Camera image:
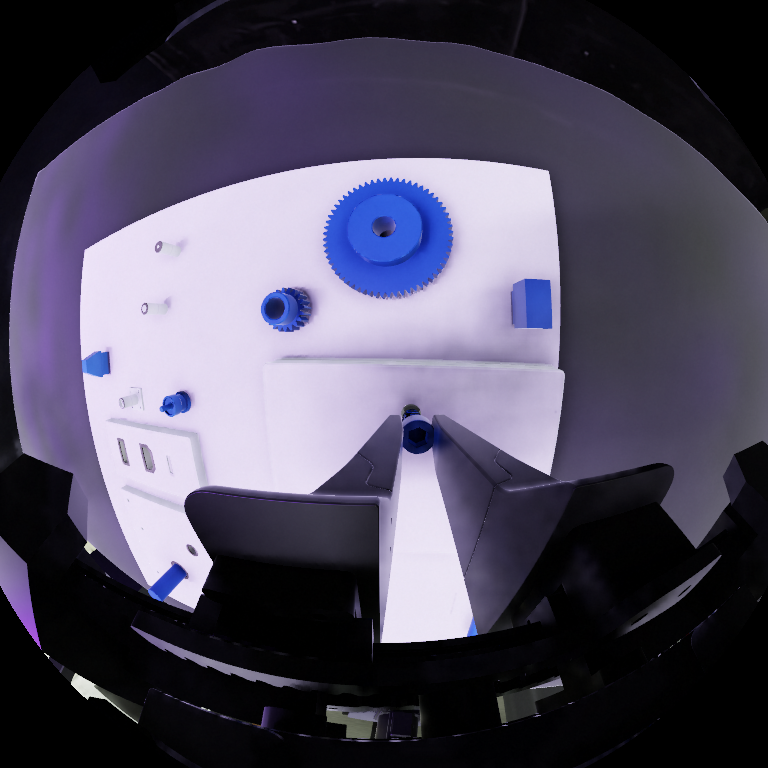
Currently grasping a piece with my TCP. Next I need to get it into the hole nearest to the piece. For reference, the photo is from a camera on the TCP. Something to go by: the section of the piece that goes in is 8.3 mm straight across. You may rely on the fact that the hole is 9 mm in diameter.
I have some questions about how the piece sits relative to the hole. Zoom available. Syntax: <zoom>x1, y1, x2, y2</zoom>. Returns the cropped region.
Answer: <zoom>370, 380, 470, 480</zoom>
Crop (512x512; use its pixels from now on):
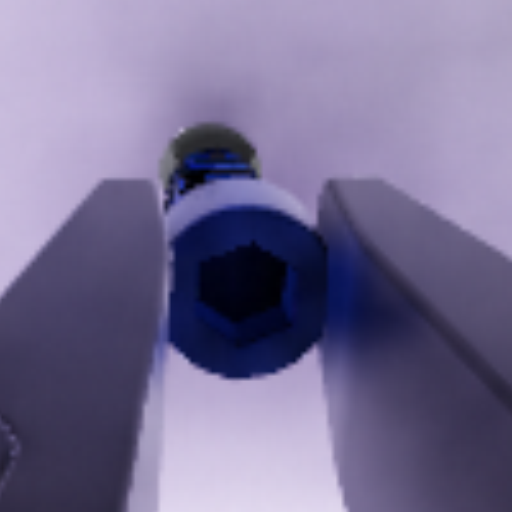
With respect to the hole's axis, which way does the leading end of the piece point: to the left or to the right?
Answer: left
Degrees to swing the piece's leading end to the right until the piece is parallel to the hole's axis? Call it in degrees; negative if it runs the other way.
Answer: 5
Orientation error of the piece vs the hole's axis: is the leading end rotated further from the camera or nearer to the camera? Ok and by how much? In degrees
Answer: 2° further
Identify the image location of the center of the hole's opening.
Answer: [210, 173]
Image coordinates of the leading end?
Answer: [212, 192]
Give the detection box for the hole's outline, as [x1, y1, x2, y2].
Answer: [160, 124, 260, 220]
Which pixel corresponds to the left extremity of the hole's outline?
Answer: [160, 168]
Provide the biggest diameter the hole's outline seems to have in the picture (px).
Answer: 100
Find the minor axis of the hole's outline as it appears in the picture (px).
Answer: 94
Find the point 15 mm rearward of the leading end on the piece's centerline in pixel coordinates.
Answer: [225, 241]
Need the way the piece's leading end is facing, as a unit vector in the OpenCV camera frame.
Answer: [0.02, -0.14, 0.99]
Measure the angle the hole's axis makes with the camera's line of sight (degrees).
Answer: 15
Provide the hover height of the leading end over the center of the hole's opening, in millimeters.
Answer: 5.8
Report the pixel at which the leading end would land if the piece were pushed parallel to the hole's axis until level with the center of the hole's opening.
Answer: [214, 174]
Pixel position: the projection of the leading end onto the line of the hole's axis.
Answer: [208, 190]
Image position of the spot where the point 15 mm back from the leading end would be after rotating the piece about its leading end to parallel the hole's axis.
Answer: [207, 246]
